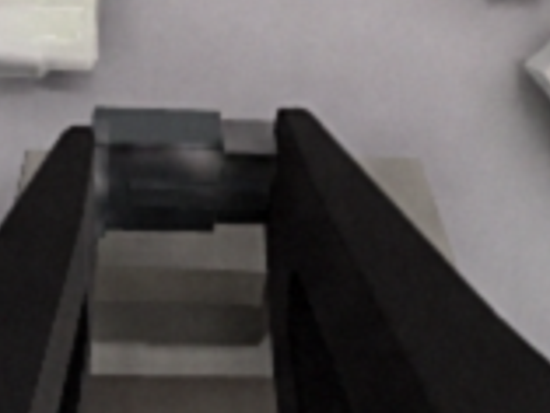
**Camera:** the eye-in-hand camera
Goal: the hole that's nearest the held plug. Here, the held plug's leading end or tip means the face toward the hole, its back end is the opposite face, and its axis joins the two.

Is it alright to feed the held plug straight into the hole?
Not yet. Swing the held plug's back end 6.9° to the near side, pivoting on its leading end. Then guide it straight in.
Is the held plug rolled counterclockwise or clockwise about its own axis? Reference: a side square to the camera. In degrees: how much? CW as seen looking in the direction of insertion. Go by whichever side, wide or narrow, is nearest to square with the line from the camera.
Counterclockwise, 5.0°
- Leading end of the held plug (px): (181,216)
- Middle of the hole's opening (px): (176,304)
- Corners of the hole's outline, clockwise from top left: (86,266), (266,269), (274,346), (76,343)
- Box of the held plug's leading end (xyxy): [87, 192, 271, 238]
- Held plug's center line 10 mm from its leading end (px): (187,143)
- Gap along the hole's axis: 16 mm
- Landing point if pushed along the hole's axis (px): (175,301)
